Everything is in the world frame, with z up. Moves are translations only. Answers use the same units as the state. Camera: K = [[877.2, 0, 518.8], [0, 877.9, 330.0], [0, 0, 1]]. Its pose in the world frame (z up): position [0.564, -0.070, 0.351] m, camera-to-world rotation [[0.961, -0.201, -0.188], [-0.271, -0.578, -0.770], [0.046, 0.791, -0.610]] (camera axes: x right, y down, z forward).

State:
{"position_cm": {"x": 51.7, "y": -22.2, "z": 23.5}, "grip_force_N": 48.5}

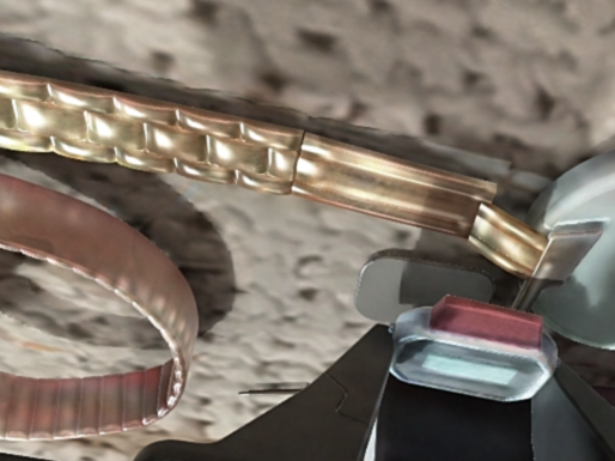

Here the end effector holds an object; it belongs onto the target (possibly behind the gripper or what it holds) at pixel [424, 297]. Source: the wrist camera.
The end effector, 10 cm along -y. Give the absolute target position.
{"x": 51.7, "y": -32.2, "z": 23.5}
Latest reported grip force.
48.5 N
